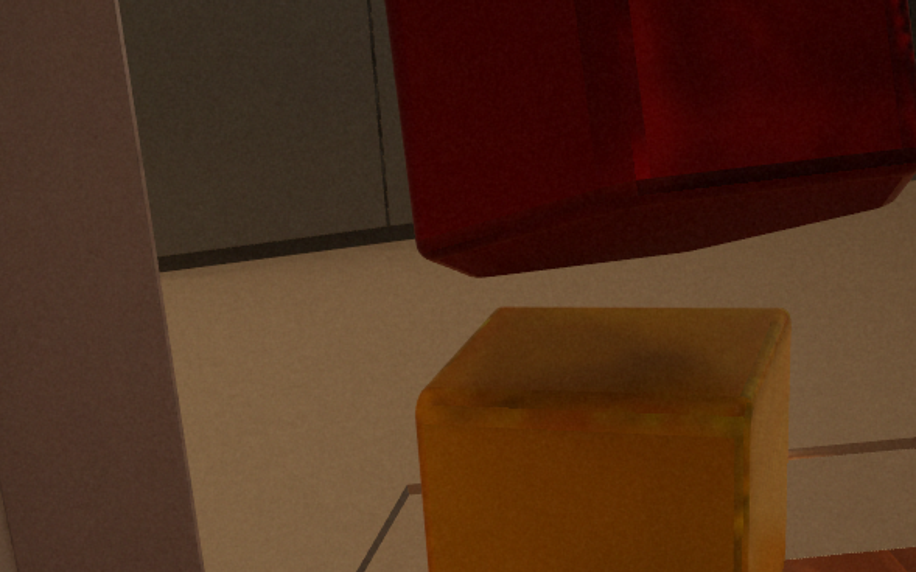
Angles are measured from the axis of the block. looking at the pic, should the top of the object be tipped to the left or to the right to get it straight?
right

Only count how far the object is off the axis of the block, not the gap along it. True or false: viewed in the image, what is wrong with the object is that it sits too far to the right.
True

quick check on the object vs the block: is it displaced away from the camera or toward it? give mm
toward the camera, 12.2 mm

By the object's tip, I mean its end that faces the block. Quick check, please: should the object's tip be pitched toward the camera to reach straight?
No

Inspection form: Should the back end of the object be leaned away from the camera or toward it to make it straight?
The back end should be leaned 22° toward the camera.

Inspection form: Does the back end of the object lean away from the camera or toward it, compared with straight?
The back end leans 22° away from the camera.
